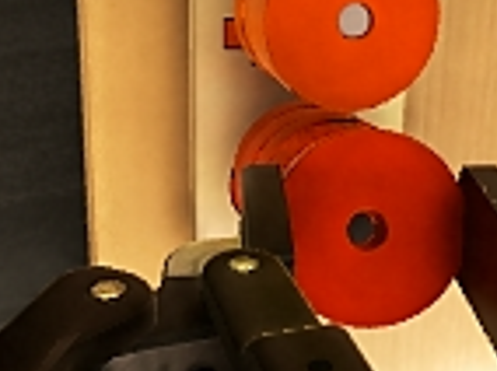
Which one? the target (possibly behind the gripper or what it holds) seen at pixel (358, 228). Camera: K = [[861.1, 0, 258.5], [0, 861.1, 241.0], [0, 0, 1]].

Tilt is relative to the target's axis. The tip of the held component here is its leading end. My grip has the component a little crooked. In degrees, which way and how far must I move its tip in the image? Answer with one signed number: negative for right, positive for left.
7°
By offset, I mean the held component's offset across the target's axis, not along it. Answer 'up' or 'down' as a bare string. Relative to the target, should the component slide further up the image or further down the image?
down
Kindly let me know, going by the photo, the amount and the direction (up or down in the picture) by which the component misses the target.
Up, 3.3 mm
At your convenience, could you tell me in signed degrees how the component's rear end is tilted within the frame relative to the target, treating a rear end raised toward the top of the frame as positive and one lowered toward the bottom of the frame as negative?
+13°
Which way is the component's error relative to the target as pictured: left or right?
Left
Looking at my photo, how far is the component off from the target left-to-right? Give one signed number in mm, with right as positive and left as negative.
-2.3 mm
